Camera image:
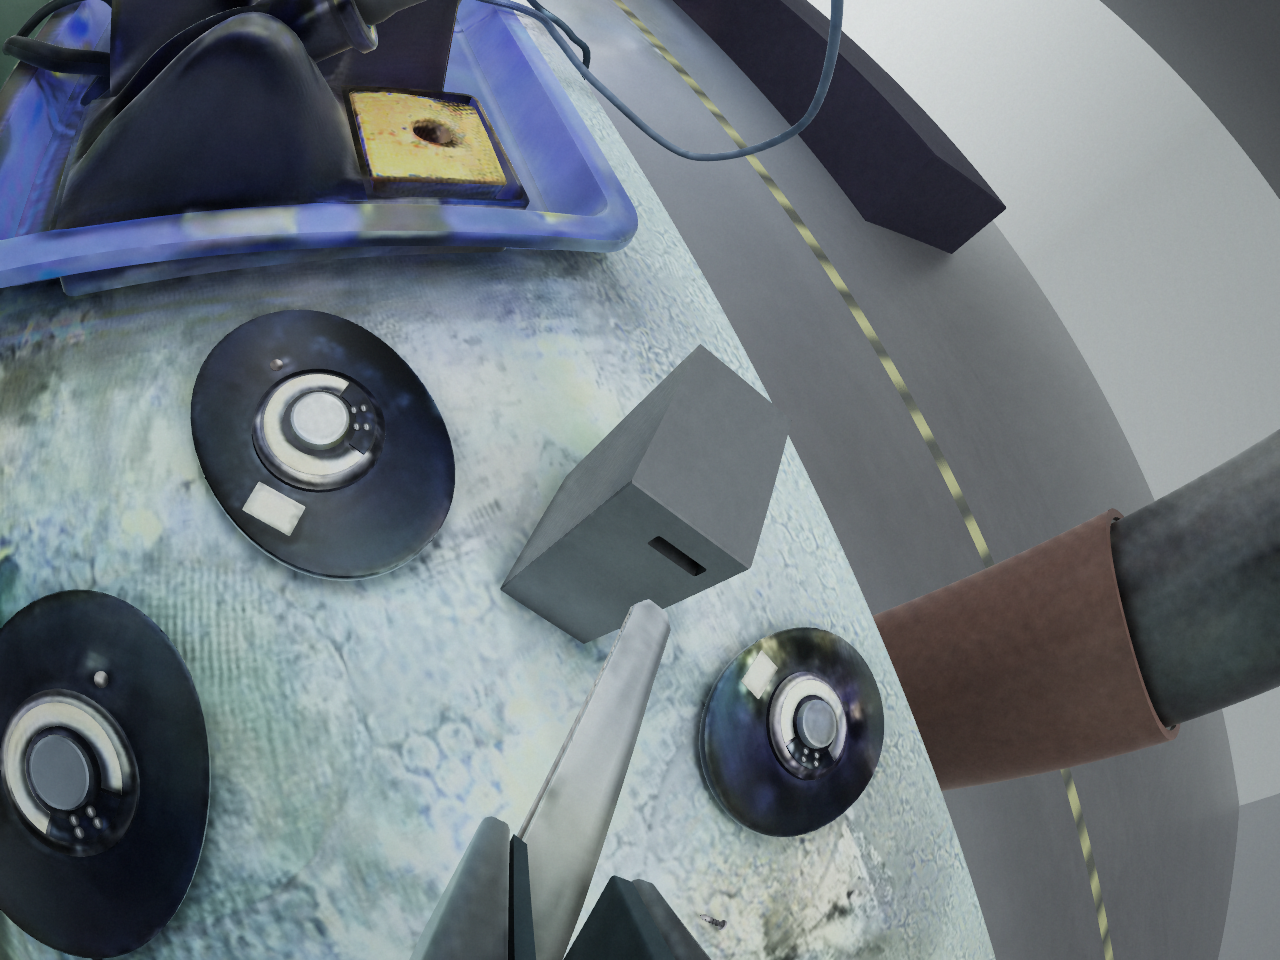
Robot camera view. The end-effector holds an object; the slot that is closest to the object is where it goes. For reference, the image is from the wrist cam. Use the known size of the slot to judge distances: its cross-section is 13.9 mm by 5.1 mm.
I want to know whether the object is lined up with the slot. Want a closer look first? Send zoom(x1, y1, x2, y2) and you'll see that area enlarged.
zoom(440, 410, 870, 840)
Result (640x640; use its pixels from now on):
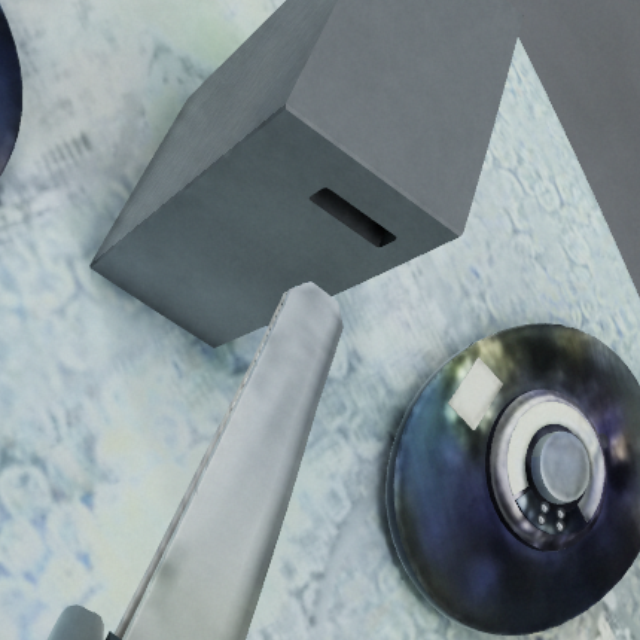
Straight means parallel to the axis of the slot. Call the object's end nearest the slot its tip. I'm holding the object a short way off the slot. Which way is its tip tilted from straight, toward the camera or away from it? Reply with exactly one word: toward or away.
away
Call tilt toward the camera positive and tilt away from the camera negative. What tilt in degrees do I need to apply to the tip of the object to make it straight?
+12°
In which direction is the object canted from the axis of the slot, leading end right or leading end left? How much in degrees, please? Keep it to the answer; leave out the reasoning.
1 deg left
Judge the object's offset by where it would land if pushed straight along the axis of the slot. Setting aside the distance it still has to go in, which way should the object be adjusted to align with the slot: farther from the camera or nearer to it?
Farther
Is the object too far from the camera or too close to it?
Too close to the camera, by 2 mm.
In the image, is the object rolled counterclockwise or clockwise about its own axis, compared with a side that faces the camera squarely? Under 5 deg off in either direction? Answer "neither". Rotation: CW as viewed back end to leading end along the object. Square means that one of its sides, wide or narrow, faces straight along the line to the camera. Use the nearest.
clockwise
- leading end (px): [319, 295]
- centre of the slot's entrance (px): [353, 218]
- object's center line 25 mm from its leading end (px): [262, 442]
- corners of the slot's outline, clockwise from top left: [307, 198], [325, 186], [398, 238], [378, 248]
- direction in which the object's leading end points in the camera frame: [0.29, -0.57, 0.77]
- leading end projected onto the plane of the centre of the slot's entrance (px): [353, 212]
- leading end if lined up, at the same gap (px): [320, 300]
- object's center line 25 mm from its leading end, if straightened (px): [253, 456]
